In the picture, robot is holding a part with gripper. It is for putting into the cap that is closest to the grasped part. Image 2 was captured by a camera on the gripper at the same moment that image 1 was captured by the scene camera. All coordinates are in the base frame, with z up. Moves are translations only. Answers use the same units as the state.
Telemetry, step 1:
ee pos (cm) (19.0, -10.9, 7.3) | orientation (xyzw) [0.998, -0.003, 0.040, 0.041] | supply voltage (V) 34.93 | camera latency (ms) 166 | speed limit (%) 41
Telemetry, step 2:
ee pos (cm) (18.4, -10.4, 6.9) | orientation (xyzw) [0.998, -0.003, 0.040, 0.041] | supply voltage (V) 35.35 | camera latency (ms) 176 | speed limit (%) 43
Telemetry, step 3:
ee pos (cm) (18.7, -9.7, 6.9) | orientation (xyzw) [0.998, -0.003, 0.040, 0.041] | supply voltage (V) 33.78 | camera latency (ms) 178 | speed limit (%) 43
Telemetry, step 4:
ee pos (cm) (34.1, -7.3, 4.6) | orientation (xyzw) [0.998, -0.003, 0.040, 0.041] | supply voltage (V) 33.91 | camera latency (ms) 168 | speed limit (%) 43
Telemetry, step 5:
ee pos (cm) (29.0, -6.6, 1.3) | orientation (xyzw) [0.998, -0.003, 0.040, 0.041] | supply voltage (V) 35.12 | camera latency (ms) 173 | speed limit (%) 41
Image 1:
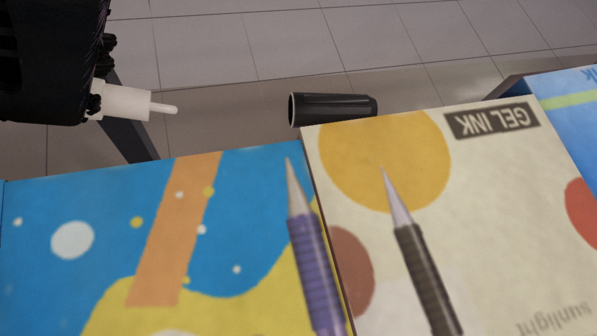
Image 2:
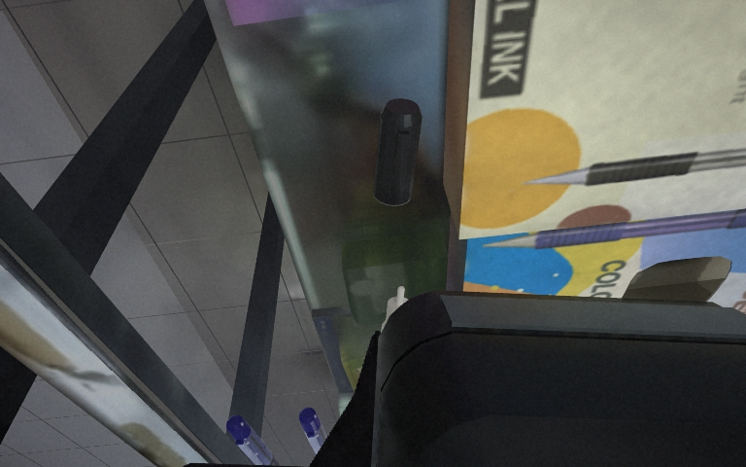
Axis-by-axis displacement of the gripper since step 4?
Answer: (-5.1, 0.7, -3.3)
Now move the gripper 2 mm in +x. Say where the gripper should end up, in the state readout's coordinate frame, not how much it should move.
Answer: (29.2, -6.6, 1.3)
